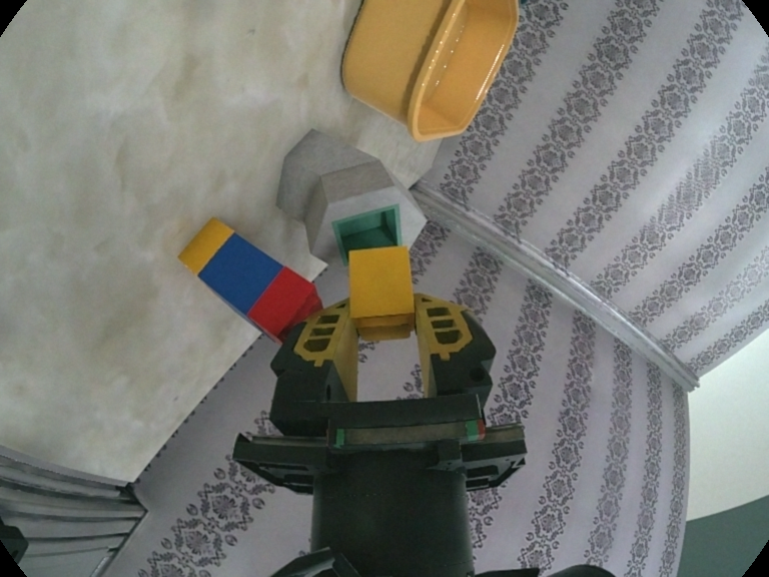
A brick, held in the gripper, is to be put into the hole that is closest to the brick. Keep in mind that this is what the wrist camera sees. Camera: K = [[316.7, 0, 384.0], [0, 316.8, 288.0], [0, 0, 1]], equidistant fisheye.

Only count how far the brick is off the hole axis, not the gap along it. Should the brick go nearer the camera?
No
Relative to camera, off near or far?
Near
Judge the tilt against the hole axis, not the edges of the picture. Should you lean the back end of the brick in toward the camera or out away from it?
toward
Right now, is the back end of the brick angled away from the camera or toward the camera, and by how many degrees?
Away from the camera, 9 degrees
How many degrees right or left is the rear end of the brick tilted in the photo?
15° left.
